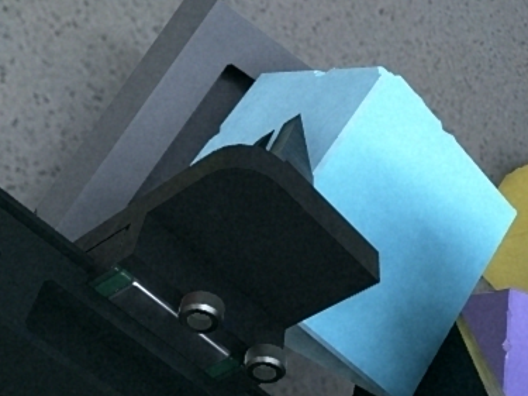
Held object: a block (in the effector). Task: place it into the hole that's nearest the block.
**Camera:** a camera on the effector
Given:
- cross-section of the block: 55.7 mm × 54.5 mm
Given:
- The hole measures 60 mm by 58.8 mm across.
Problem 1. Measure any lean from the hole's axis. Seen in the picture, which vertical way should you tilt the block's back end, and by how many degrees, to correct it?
Down, 15°

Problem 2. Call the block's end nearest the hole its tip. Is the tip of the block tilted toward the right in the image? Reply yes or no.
no

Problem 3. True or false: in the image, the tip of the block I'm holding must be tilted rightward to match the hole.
True

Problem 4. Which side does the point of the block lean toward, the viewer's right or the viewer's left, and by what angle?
The viewer's left, 12°

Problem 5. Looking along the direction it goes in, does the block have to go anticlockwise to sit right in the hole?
Yes

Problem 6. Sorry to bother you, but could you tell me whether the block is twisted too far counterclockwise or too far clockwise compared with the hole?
Clockwise

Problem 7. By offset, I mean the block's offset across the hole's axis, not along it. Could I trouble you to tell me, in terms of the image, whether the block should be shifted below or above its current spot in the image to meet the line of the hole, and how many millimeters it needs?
Below, 2 mm

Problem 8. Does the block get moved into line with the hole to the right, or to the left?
left
